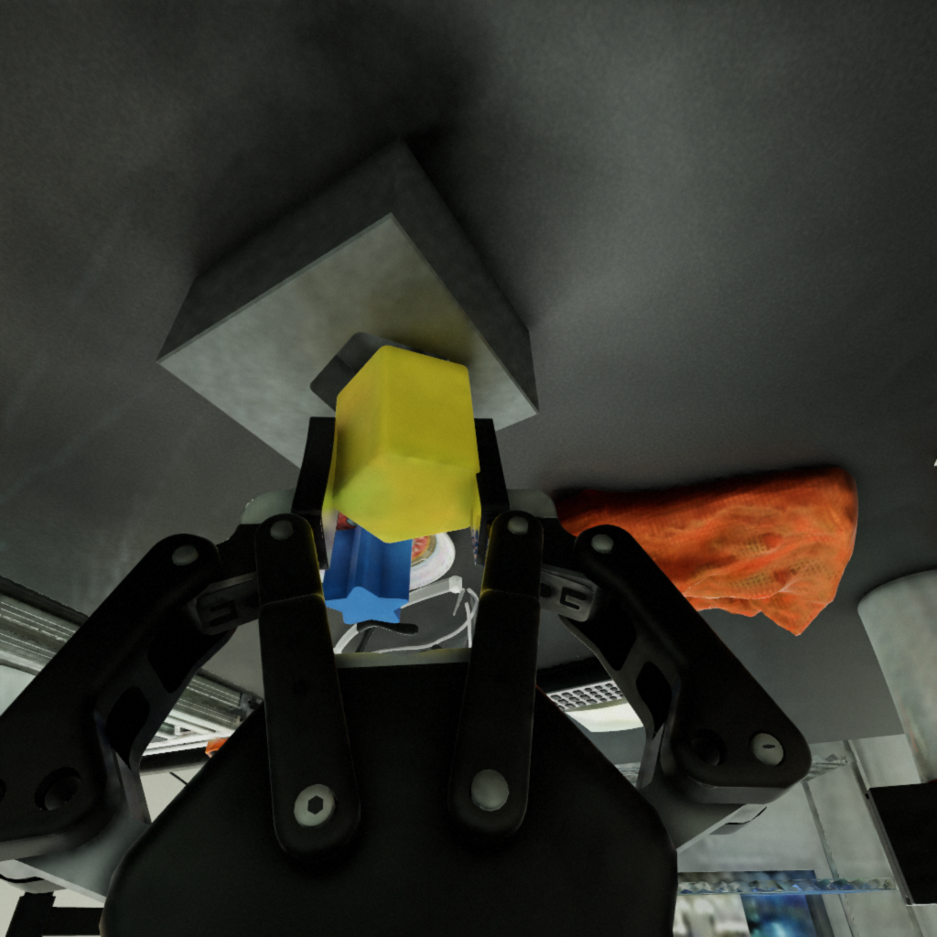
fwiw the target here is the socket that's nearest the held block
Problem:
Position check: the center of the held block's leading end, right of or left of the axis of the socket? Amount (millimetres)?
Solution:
7 mm right

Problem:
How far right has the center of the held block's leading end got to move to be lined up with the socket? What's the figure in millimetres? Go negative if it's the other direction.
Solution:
-7

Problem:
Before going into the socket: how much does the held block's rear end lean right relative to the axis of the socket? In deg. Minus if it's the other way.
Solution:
3

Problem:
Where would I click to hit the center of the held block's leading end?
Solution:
x=407, y=397

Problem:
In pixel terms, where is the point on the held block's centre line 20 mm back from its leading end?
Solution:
x=408, y=446

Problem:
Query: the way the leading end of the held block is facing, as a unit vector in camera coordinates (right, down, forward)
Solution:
[-0.08, -0.77, 0.63]

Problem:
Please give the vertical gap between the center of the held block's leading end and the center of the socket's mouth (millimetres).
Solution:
2

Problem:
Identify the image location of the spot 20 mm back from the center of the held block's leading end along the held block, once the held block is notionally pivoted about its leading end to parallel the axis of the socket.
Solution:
x=404, y=446

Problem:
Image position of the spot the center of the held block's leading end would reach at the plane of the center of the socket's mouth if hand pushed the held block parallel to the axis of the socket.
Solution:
x=408, y=392

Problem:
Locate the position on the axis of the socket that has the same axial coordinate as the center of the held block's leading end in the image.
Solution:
x=385, y=395
